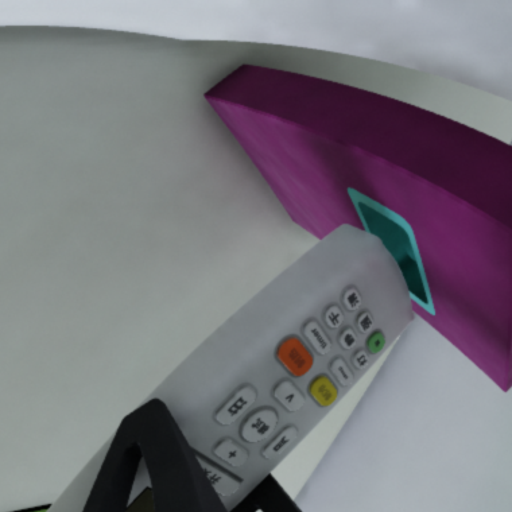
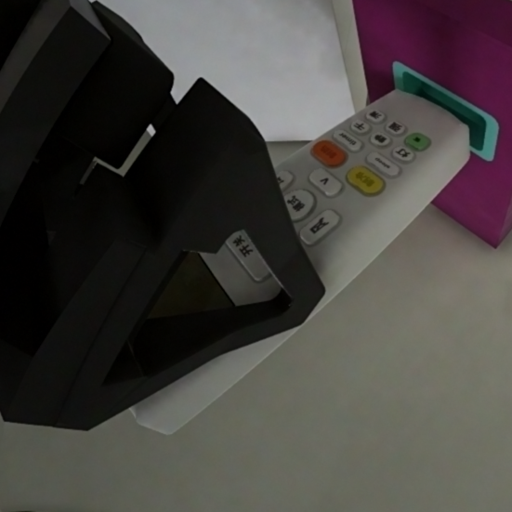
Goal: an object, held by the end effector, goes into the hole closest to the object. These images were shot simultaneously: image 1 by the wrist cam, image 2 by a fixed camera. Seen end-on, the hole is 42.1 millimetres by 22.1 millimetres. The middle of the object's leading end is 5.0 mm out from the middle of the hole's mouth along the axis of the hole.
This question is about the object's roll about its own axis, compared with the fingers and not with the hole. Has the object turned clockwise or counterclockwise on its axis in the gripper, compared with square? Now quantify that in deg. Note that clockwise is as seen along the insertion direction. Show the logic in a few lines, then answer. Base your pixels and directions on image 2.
Across its leading end, its midline runs from (412, 106) to (463, 134)
Square in the fingers, that would run from (412, 106) to (463, 133)
So it's rolled about 1° clockwise
Answer: Clockwise, 1 deg
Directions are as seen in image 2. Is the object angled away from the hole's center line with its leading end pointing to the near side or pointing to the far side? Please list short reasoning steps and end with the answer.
If it were straight, the object would be seen about 61° from end-on
It's seen about 59° from end-on
Its tail end leans 61 - 59 = 2° to the near side, so its leading end points to the far side
Answer: Far side
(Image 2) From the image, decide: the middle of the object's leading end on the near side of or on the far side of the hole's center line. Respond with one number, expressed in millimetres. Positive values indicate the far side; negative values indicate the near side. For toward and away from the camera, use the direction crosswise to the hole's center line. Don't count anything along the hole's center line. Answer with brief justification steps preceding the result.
Image 2: leading end at (436, 119), hole at (442, 111)
Image 1: leading end at (386, 267), hole at (396, 255)
Let g be the gap along the axis, d the offset away from image 2's camera, and s the offset downward in image 2
s ≈ 1.0 mm
In image 2 it looks 4.0 mm out along the axis: 0.86 g + 0.51 d = 4.0
In image 1 it looks 0.7 mm across the axis (down is positive): -0.99 d + 0.14 s = 0.7
Solving: g = 5.0 mm, d = -0.6 mm
Answer: -0.6
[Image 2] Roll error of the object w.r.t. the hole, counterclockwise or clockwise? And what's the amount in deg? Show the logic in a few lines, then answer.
Across its leading end, its midline runs from (412, 106) to (463, 134)
Matched to the hole, that would run from (411, 102) to (463, 138)
So it's rolled about 9° counterclockwise
Answer: Counterclockwise, 9 deg
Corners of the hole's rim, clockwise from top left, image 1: (355, 198), (406, 229), (429, 307), (388, 274)
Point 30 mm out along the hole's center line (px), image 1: (330, 314)
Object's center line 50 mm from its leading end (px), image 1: (278, 371)
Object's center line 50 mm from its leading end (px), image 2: (340, 196)
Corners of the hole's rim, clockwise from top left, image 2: (401, 68), (487, 119), (482, 153), (405, 104)
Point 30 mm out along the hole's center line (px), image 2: (392, 158)
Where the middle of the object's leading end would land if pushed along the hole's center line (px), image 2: (444, 112)
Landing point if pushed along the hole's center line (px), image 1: (396, 257)
